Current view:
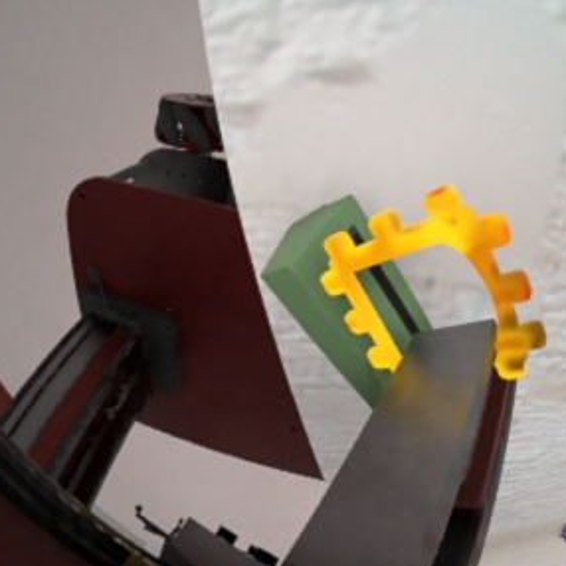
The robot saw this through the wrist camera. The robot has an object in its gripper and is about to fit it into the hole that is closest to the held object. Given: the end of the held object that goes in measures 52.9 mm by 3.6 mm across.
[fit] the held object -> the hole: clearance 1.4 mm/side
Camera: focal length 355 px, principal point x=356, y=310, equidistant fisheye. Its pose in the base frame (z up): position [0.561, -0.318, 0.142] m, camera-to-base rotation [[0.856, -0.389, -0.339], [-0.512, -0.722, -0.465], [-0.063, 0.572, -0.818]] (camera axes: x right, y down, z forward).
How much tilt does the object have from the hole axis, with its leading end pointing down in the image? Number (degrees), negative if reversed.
4

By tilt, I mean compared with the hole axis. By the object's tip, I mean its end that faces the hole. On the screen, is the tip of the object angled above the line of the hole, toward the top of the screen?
No

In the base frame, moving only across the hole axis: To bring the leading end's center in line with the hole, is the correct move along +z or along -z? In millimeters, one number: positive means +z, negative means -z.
-31.5

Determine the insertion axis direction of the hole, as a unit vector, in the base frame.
[-0.91, 0.00, -0.41]

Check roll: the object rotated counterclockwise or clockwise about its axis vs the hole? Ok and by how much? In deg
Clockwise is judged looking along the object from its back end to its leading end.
Clockwise, 9°

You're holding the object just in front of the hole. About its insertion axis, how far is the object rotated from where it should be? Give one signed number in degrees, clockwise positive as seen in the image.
+9°

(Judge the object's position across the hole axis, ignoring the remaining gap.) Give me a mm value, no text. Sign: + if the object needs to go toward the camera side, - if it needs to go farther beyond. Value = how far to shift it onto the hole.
-36.9

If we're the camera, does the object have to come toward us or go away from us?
away from us

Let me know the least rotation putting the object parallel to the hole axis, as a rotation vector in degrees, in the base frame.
[1, -2, -3]

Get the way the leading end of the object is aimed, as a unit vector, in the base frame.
[-0.93, -0.05, -0.37]

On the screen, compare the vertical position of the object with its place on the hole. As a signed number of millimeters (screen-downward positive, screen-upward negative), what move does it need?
-8.3 mm

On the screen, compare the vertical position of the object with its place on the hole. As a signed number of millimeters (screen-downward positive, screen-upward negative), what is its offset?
+8.3 mm
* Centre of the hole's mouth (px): x=390, y=292
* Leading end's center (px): x=350, y=323
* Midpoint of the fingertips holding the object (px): x=466, y=357
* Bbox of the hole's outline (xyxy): [352, 232, 421, 342]
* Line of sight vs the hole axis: 56°
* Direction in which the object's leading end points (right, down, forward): [-0.75, 0.19, 0.64]
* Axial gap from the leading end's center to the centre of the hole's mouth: 8.7 mm
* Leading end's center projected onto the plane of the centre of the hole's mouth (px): x=329, y=326
